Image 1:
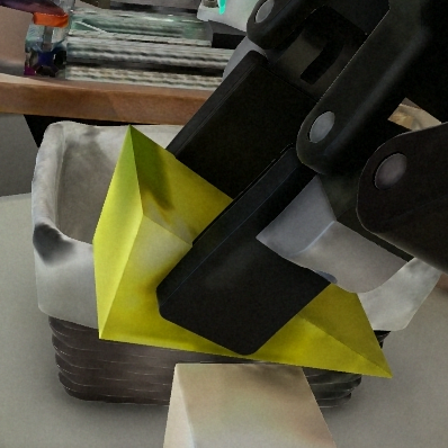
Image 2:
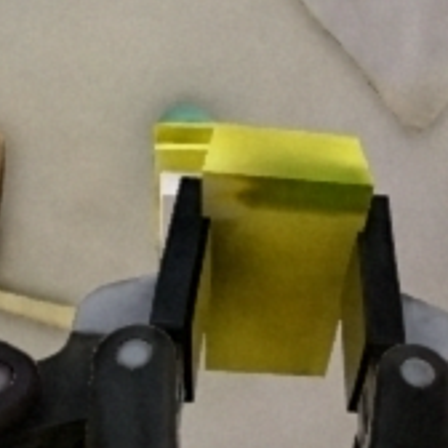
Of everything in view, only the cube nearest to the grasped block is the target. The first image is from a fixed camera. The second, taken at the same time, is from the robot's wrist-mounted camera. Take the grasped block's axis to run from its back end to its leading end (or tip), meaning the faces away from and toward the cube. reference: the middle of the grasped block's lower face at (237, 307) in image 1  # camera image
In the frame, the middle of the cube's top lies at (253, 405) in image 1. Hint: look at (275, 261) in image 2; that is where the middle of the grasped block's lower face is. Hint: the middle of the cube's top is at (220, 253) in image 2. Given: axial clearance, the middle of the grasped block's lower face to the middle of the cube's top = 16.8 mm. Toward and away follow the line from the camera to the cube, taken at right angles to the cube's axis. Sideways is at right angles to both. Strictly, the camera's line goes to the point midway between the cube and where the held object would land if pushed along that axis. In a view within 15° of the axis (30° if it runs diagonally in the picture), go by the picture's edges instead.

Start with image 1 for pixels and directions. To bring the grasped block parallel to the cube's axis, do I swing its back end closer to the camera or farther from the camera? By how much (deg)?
5° farther
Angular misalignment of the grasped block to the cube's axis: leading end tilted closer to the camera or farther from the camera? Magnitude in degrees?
5° farther
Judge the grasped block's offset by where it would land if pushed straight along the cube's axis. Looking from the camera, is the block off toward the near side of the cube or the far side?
Far side
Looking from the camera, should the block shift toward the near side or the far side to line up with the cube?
Near side
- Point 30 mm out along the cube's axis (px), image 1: (279, 281)
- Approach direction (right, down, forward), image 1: [-0.10, 0.89, 0.45]
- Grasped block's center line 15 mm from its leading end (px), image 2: (275, 293)
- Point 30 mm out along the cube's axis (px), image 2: (233, 296)
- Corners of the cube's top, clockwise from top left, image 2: (160, 193), (283, 197), (274, 308), (157, 308)
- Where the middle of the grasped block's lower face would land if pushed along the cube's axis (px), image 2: (264, 240)
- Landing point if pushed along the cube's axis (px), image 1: (226, 372)
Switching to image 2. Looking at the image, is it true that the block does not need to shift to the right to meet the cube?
Yes
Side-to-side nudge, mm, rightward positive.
-11 mm
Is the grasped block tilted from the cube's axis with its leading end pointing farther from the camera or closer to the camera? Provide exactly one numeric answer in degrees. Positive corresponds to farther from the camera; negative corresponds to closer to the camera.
-5
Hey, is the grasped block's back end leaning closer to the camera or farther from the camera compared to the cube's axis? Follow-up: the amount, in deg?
5° farther
